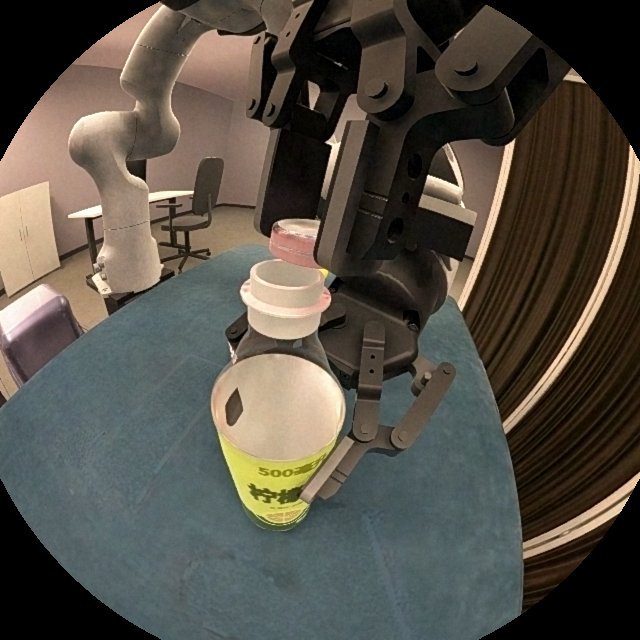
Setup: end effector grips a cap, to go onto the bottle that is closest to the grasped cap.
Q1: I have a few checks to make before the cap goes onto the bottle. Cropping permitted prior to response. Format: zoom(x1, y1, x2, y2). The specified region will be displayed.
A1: zoom(240, 150, 450, 360)
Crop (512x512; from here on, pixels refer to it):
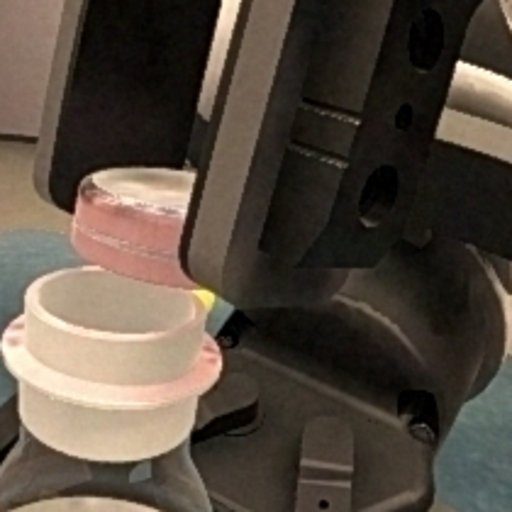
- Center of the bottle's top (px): (116, 296)
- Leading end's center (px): (178, 250)
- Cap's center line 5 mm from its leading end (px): (184, 214)
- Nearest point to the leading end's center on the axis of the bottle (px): (122, 245)
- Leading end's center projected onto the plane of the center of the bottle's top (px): (171, 300)
